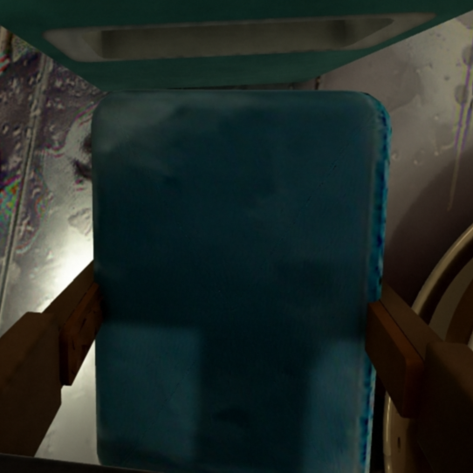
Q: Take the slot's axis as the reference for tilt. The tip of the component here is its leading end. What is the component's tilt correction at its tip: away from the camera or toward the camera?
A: The tip needs 5° away from the camera.

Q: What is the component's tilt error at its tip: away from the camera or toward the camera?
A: The tip is off by 5° toward the camera.

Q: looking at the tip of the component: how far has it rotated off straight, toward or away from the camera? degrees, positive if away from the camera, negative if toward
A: -5°

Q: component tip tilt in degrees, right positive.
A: 4
